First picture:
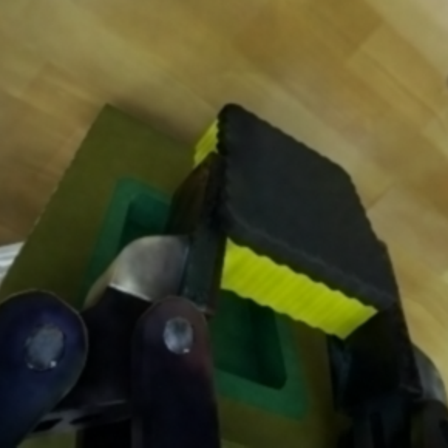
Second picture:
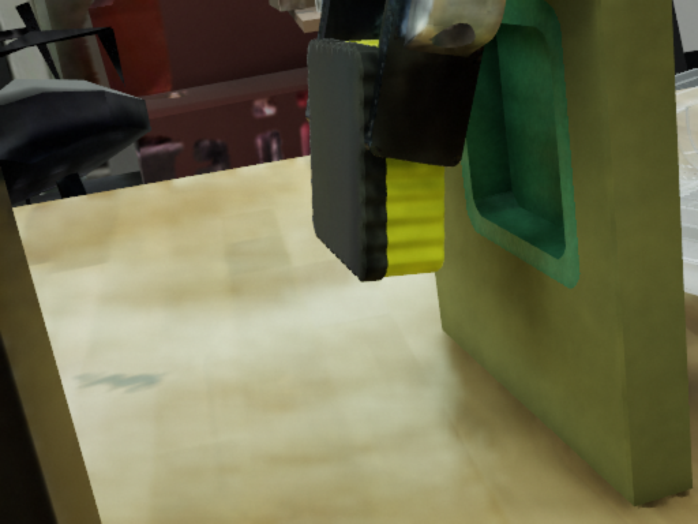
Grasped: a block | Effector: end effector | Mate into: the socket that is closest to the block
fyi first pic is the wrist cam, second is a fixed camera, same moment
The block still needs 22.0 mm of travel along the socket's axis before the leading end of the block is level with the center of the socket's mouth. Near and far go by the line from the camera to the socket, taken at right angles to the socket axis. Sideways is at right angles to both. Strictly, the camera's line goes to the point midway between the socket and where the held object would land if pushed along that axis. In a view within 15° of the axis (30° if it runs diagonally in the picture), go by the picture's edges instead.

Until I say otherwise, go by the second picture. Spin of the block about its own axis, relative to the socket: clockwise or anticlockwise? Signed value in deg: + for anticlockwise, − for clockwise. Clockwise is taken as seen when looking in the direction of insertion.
1

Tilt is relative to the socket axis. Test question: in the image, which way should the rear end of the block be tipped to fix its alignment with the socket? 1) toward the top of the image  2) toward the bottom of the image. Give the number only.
2

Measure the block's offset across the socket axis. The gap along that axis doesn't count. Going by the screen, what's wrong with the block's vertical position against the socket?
It's high

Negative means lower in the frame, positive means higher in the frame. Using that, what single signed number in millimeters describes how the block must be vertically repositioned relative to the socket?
-1.0 mm

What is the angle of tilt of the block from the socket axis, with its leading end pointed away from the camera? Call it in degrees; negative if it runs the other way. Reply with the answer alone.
1

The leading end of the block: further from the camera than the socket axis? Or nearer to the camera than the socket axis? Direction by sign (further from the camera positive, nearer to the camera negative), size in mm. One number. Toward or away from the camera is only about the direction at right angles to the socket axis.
7.4
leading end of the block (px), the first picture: (263, 230)
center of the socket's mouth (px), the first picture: (200, 277)
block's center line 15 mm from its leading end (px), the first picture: (295, 197)
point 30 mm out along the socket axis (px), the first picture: (258, 200)
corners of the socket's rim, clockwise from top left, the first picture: (133, 188), (261, 249), (290, 395), (97, 325)
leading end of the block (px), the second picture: (410, 149)
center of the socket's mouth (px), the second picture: (506, 133)
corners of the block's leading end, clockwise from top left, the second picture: (378, 38), (447, 47), (446, 277), (381, 227)
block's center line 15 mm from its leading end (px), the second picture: (350, 152)
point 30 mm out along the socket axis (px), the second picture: (388, 158)
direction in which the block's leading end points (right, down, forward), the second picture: [0.97, -0.09, 0.24]
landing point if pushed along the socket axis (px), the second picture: (493, 131)
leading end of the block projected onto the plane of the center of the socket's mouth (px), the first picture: (222, 284)

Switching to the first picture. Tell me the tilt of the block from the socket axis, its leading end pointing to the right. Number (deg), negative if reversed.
-5
